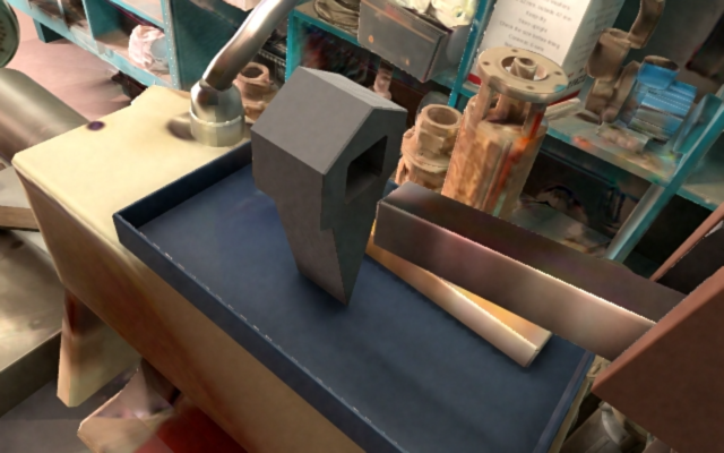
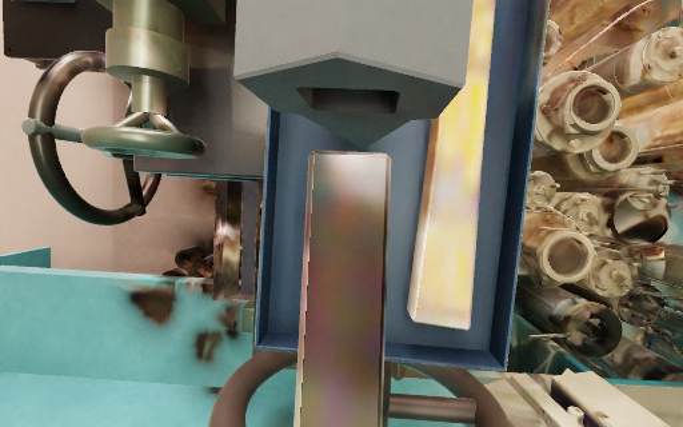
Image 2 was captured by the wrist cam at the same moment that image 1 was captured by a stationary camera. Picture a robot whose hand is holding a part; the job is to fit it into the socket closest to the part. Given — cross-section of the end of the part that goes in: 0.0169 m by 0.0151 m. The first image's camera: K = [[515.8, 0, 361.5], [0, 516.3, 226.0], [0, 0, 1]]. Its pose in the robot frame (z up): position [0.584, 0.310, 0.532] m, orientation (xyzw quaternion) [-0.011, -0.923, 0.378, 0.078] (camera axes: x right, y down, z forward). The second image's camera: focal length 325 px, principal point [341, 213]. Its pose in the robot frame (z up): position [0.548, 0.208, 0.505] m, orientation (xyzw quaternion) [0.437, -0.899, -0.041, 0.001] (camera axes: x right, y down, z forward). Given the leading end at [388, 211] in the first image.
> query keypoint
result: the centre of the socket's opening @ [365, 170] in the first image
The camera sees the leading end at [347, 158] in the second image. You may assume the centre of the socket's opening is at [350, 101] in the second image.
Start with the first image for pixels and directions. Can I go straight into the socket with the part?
Not yet. Tilt the part's rear end 6.7° toward the bottom of the picture and 4.9° to the far side, pivoting on its leading end. Turn it 11.0° counterclockwise, as seen from its rear end. Move the part 6.6 mm toward the top of the picture and 6.3 mm to the near side. Then guide it straight in.
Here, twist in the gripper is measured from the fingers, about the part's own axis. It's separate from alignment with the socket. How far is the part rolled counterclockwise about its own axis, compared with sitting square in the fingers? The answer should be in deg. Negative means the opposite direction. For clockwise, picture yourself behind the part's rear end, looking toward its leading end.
-4.9
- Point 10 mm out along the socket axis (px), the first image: [394, 187]
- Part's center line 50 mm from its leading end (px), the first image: [558, 288]
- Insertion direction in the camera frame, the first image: [-0.79, -0.51, 0.35]
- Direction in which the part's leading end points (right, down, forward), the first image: [-0.81, -0.39, 0.44]
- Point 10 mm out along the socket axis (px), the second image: [346, 154]
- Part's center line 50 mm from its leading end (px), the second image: [335, 391]
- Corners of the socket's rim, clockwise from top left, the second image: [293, 86], [401, 90], [395, 114], [312, 110]
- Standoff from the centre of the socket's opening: 9.8 mm
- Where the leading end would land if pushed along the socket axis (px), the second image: [350, 113]
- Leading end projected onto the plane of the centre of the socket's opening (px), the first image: [361, 194]
